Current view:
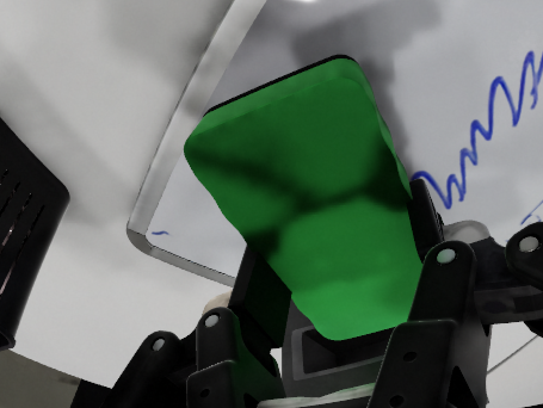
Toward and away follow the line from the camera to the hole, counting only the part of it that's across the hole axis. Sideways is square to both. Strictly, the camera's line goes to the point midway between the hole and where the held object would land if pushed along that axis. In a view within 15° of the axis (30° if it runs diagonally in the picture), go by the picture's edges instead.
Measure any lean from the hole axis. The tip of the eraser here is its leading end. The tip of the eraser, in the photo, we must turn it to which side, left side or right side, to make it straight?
right

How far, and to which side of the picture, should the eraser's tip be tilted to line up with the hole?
7.5° to the right

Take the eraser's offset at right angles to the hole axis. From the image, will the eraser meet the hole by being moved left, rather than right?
Yes

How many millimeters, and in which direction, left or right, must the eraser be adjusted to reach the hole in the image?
18 mm, left

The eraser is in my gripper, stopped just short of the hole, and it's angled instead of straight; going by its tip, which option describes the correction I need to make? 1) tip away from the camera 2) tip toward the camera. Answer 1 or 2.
1
